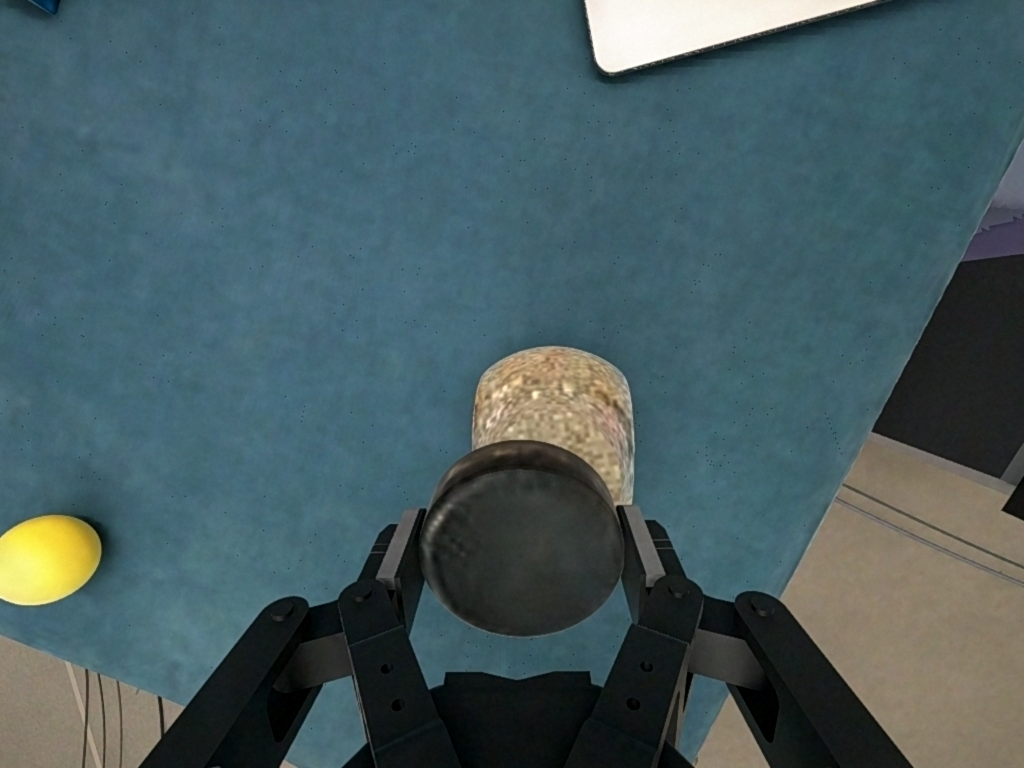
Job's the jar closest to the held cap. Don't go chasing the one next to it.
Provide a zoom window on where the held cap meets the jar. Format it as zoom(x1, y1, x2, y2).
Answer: zoom(410, 340, 700, 630)
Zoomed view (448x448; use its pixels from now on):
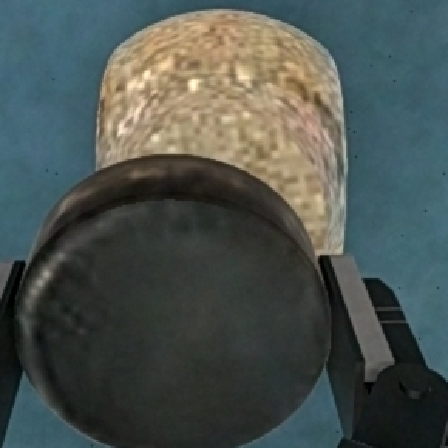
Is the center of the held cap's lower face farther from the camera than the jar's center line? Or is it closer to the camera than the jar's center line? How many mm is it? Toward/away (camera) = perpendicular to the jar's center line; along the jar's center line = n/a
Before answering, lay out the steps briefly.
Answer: Leading end at (172, 283), jar at (219, 219)
Gap along the axis ≈ 22.2 mm
Pushed straight on, it lands at (178, 247)
Its miss has a component of 31.2 px farther from the camera
Scale that way ≈ 3.77 px/mm
Offset = 31.2 / 3.77 = 8.3 mm
Answer: 8.3 mm farther
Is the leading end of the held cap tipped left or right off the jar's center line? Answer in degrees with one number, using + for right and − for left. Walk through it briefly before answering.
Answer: Leading end at (172, 283)
10 mm back along its center line: (172, 311)
If it were straight, that would be at (169, 302)
The difference has a component of 3.0 px right
At about 4.66 px/mm, that's 3.0 / 4.66 = 0.6 mm
Its rear end leans asin(0.6 / 10) = 3° that way, so its leading end points left
Answer: -3
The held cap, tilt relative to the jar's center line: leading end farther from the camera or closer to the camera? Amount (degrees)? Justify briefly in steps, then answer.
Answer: If it were straight, the held cap would be seen about 24° from end-on
It's seen about 35° from end-on
Its rear end leans 35 - 24 = 11° farther from the camera, so its leading end points closer to the camera
Answer: 11° closer
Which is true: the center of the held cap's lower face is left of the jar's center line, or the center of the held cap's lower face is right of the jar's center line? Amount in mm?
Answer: 9.9 mm left
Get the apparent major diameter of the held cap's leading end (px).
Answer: 289
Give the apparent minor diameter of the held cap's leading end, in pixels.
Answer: 244
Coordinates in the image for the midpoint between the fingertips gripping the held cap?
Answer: (172, 294)
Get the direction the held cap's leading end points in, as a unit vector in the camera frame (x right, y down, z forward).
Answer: [0.03, -0.33, 0.94]
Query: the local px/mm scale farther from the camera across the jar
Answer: 3.8
